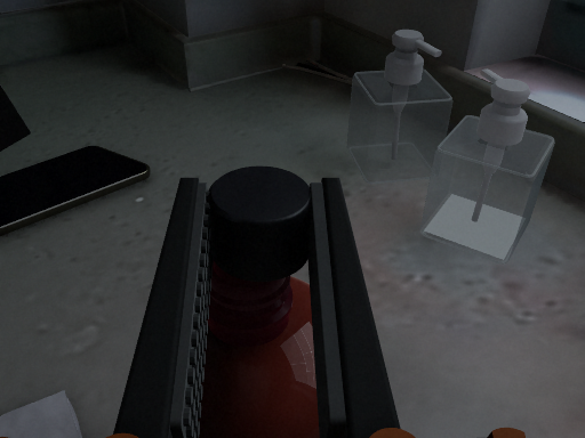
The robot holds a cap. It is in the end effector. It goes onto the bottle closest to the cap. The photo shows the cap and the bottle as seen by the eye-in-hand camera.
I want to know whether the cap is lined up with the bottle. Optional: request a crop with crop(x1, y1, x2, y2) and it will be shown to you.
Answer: crop(110, 150, 330, 370)
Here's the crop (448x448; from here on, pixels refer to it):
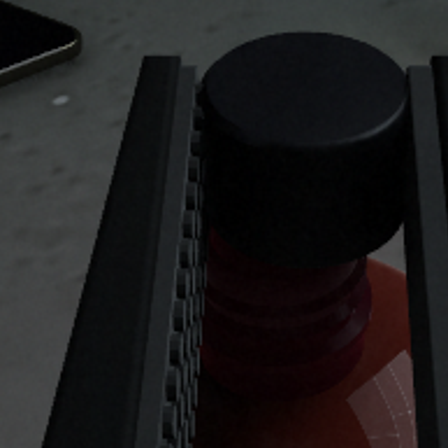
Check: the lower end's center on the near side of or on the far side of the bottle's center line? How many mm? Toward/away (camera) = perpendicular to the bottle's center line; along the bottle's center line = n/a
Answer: Near side, 2.0 mm
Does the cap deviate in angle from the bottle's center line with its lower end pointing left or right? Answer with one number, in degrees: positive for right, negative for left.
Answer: -1
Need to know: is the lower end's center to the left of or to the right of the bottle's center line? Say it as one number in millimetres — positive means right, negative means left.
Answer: 4.0
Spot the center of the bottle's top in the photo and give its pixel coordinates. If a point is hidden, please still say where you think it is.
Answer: [277, 226]
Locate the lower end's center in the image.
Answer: [307, 202]
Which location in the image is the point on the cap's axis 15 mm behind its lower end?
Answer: [307, 107]
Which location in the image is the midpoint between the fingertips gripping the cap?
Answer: [307, 129]
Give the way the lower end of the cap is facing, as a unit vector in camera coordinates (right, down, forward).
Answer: [-0.03, 0.81, 0.59]
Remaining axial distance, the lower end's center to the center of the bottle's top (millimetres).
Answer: 5.7 mm
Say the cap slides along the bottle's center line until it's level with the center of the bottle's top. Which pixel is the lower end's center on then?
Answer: [307, 235]
